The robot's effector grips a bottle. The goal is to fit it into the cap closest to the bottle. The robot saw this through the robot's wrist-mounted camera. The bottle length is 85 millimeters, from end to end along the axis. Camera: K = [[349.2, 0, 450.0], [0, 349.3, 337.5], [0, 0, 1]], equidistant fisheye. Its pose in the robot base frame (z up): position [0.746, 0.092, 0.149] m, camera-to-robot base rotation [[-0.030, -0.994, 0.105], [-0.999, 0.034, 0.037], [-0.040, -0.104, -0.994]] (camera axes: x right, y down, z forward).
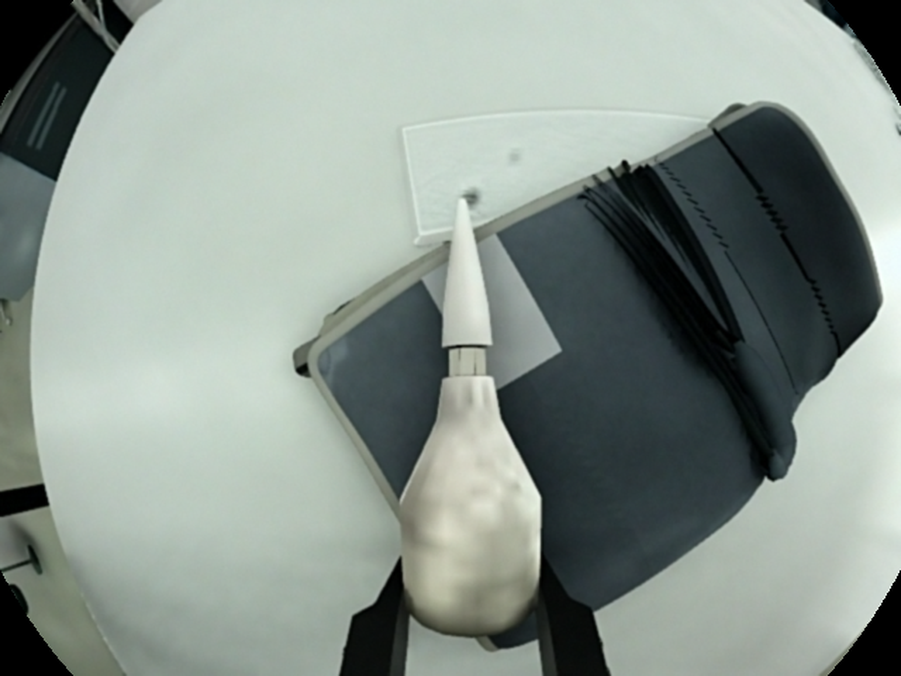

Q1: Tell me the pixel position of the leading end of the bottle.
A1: (467, 351)
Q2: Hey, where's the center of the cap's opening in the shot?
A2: (467, 346)
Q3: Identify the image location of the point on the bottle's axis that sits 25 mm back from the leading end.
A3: (469, 431)
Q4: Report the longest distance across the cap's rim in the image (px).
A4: 42
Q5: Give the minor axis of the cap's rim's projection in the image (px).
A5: 3
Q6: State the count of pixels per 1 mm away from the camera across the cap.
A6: 0.3
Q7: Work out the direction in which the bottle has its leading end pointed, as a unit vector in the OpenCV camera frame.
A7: [-0.02, -0.97, 0.24]
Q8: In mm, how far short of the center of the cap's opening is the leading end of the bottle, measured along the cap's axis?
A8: 1.4 mm
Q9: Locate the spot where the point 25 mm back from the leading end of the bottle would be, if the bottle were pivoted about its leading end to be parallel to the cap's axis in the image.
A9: (469, 430)
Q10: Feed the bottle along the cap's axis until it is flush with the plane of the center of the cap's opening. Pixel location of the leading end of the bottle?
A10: (466, 346)
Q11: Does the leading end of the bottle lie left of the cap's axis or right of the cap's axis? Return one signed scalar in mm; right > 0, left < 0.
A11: -0.1
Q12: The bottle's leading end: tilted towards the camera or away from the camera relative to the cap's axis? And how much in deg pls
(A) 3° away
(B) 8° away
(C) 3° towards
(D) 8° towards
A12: B
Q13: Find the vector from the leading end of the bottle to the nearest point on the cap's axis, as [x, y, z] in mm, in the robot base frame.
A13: [0.0, -0.1, -0.1]
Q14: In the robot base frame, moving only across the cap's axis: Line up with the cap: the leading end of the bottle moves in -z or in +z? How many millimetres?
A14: Unclear from this view: somewhere between 18.0 mm -z and 5.0 mm +z. I'd look again from closer, or from another side.
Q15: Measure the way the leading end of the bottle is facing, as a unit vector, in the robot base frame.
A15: [0.99, -0.01, -0.13]
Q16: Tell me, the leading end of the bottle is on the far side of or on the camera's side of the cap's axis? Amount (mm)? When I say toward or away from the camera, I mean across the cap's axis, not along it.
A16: Unclear from this view: probably between 11.0 mm to the camera's side and 12.0 mm to the far side. I'd look again from closer, or from another side.
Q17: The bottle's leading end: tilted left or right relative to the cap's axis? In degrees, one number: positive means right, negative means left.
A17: 0
